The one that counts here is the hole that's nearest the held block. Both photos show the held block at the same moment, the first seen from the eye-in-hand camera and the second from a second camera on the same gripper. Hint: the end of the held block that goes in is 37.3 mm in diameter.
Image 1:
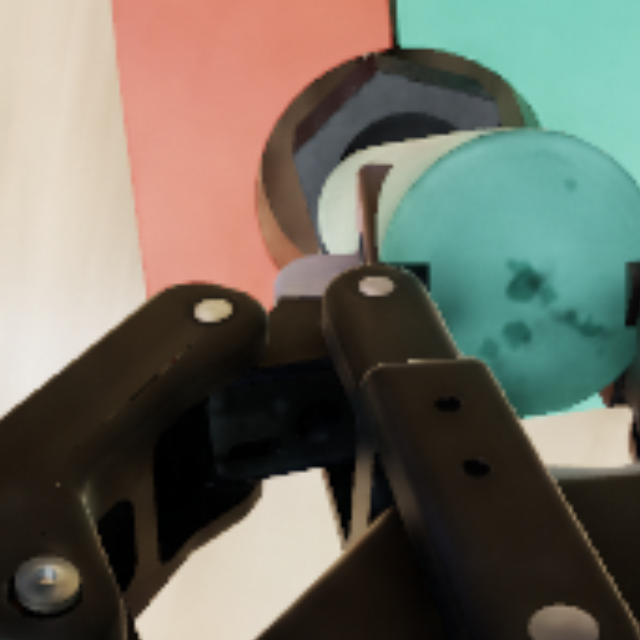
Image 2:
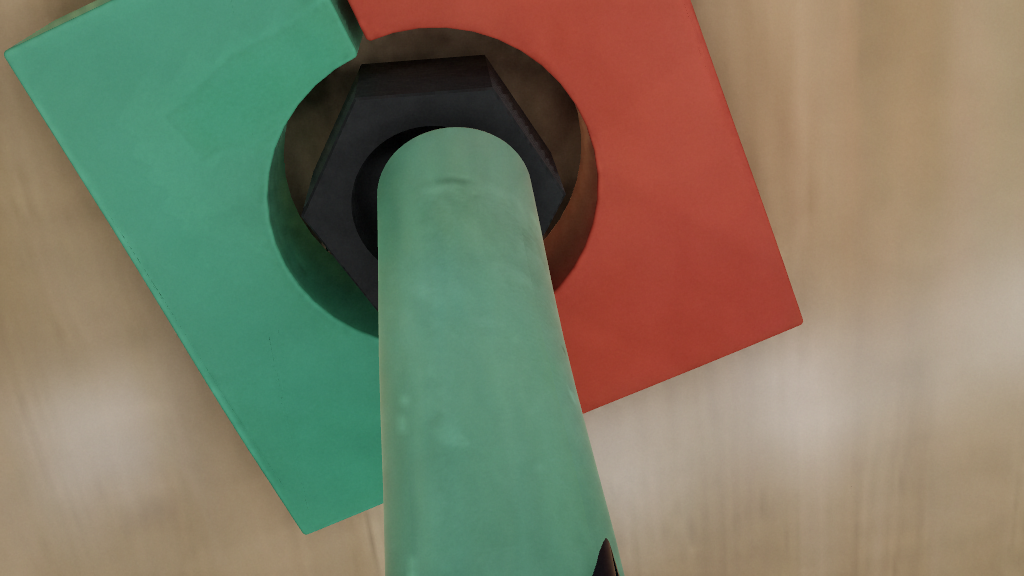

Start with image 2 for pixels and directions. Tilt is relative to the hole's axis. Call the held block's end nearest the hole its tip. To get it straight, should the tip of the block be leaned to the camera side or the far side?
Lean it 14° to the far side.

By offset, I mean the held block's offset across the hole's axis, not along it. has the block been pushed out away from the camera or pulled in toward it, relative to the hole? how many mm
pulled in toward the camera, 7 mm

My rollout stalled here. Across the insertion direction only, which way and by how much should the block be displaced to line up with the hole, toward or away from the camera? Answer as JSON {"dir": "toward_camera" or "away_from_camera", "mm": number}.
{"dir": "away_from_camera", "mm": 7}

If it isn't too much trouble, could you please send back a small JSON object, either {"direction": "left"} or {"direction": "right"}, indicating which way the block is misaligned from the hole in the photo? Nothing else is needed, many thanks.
{"direction": "right"}
